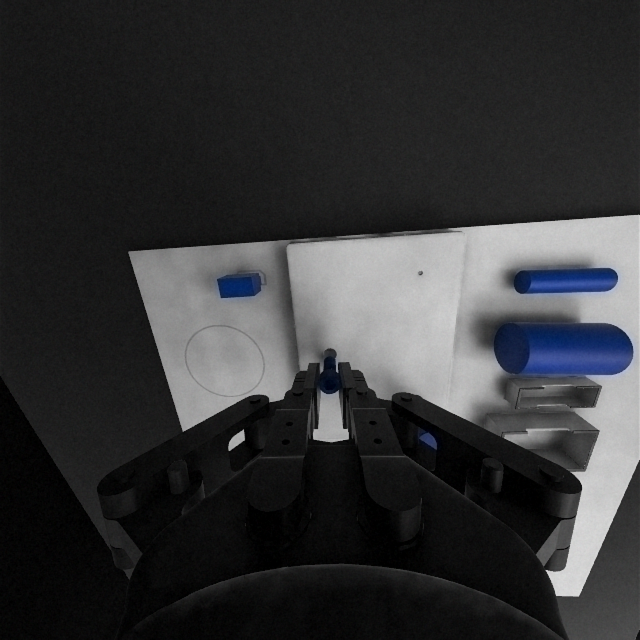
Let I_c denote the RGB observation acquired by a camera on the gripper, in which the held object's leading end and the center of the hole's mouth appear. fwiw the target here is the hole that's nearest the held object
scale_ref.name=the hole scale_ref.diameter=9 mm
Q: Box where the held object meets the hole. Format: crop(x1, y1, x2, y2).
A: crop(280, 320, 380, 420)
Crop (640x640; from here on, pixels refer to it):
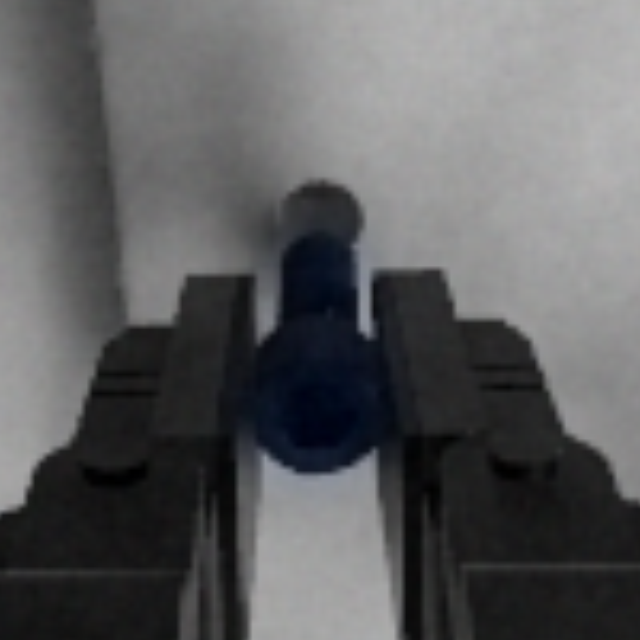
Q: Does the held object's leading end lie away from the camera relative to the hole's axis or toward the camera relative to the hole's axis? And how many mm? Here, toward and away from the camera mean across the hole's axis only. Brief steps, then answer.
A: Leading end at (318, 264), hole at (320, 220)
Gap along the axis ≈ 2.0 mm
Pushed straight in, it lands at (319, 255)
Its miss has a component of 35.7 px away from the camera
Scale that way ≈ 8.22 px/mm
Offset = 35.7 / 8.22 = 4.3 mm
Answer: away, 4.3 mm
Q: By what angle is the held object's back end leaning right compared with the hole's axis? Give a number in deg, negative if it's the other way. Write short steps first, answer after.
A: Leading end at (318, 264)
20 mm back along its center line: (317, 370)
If it were straight, that would be at (316, 364)
The difference has a component of 0.7 px right
At about 10.33 px/mm, that's 0.7 / 10.33 = 0.1 mm
Its back end leans asin(0.1 / 20) = 0° that way
Answer: 0
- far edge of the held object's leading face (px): (318, 298)
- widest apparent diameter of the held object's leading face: 77 px
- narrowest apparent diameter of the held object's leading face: 66 px
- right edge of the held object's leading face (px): (357, 265)
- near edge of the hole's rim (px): (320, 182)
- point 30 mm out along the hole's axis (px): (316, 369)
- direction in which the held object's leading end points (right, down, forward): [0.05, -0.36, 0.93]
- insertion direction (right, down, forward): [0.05, -0.33, 0.94]
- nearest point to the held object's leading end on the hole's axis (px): (319, 228)
